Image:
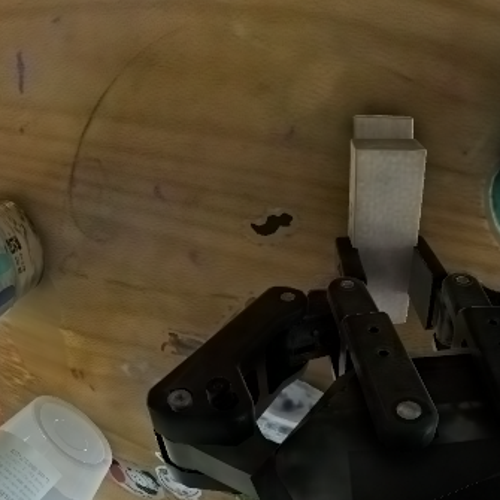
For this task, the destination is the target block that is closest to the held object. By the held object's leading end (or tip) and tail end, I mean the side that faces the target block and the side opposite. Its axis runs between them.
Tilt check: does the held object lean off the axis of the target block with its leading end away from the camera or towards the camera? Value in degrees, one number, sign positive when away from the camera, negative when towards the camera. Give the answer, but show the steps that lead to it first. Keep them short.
Leading end at (378, 229)
10 mm back along its center line: (383, 241)
If it were straight, that would be at (378, 237)
The difference has a component of 4.2 px away from the camera
At about 2.49 px/mm, that's 4.2 / 2.49 = 1.7 mm
Its tail end leans asin(1.7 / 10) = 10° that way, so its leading end points towards the camera
Final answer: -10

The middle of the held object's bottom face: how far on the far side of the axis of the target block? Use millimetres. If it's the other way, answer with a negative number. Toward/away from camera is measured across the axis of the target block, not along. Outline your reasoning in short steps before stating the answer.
Leading end at (378, 229), target block at (381, 206)
Gap along the axis ≈ 12.9 mm
Pushed straight on, it lands at (378, 220)
Its miss has a component of 14.2 px away from the camera
Scale that way ≈ 2.25 px/mm
Offset = 14.2 / 2.25 = 6.3 mm
Final answer: +6.3

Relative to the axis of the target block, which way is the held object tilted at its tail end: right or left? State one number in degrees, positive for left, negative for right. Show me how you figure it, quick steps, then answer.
Leading end at (378, 229)
10 mm back along its center line: (383, 241)
If it were straight, that would be at (378, 237)
The difference has a component of 5.2 px right
At about 2.61 px/mm, that's 5.2 / 2.61 = 2.0 mm
Its tail end leans asin(2.0 / 10) = 12° that way, so its leading end points left
Final answer: -12

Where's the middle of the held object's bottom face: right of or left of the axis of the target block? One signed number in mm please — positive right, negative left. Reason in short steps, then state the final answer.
Leading end at (378, 229), target block at (381, 206)
Gap along the axis ≈ 12.9 mm
Pushed straight on, it lands at (378, 220)
Its miss has a component of 2.1 px left
Scale that way ≈ 2.32 px/mm
Offset = 2.1 / 2.32 = 0.9 mm
Final answer: -0.9
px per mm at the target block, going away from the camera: 2.3
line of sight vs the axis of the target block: 15 degrees
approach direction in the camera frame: [0.20, -0.32, 0.93]
